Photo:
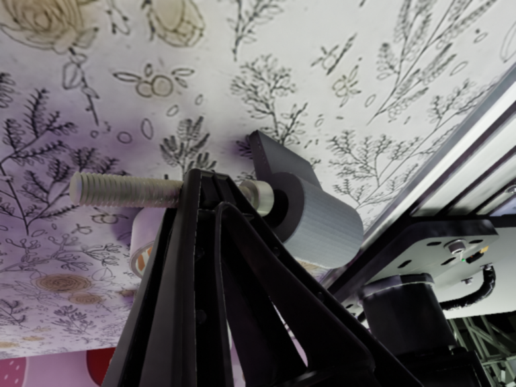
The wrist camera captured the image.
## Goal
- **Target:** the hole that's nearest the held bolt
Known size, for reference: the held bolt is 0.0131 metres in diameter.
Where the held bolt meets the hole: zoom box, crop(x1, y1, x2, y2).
crop(120, 100, 310, 290)
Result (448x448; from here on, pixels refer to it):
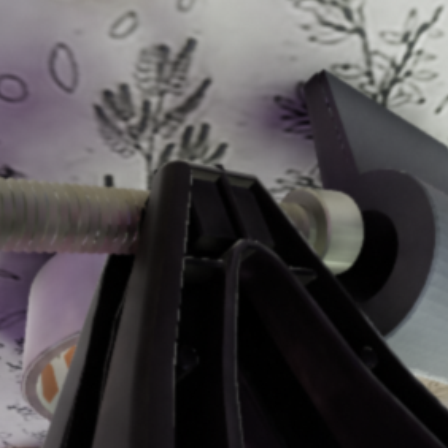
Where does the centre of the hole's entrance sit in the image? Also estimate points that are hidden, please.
(359, 256)
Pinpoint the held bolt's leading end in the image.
(335, 233)
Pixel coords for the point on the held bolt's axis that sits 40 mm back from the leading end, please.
(102, 219)
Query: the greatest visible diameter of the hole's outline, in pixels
99 px
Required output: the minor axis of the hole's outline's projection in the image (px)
67 px
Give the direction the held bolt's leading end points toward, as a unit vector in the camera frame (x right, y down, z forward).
[0.71, 0.05, 0.70]
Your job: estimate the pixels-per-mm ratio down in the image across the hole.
6.3
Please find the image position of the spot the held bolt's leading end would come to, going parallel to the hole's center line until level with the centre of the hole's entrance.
(354, 241)
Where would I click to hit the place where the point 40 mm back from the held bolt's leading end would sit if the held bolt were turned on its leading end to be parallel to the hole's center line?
(109, 133)
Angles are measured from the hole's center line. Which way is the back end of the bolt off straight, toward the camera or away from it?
Toward the camera, by 7.4°.
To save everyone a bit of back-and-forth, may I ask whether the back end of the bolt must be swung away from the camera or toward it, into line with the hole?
Away
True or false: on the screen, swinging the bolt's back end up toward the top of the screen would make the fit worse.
False
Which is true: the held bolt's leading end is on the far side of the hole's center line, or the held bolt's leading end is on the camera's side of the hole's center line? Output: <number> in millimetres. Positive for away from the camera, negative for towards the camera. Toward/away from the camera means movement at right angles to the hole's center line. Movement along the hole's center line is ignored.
2.6
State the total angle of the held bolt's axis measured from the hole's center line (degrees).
16.1°
